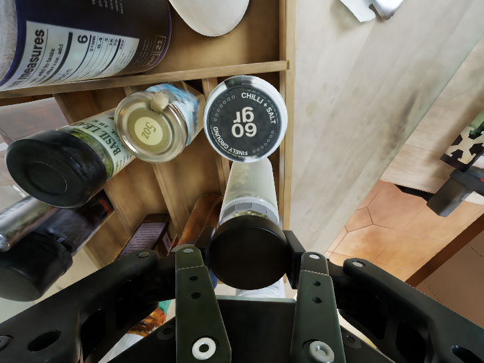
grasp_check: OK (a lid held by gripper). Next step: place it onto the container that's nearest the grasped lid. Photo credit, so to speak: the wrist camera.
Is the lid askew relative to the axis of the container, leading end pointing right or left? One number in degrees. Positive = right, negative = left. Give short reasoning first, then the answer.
Leading end at (248, 247)
10 mm back along its center line: (248, 258)
If it were straight, that would be at (248, 259)
The difference has a component of 0.4 px right
At about 1.6 px/mm, that's 0.4 / 1.6 = 0.2 mm
Its back end leans asin(0.2 / 10) = 1° that way, so its leading end points left
So: -1

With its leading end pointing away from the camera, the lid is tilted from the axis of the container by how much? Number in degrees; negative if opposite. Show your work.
If it were straight, the lid would be seen about 49° from end-on
It's seen about 40° from end-on
Its back end leans 49 - 40 = 9° towards the camera, so its leading end points away from the camera
So: 9

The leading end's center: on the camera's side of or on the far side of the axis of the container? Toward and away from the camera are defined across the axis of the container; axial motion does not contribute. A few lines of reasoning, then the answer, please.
Leading end at (248, 247), container at (248, 232)
Gap along the axis ≈ 16.5 mm
Pushed straight on, it lands at (249, 229)
Its miss has a component of 2.2 px towards the camera
Scale that way ≈ 0.98 px/mm
Offset = 2.2 / 0.98 = 2.2 mm
So: Camera's side

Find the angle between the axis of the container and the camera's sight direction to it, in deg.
45

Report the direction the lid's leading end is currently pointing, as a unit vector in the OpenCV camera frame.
[0.02, -0.39, 0.92]
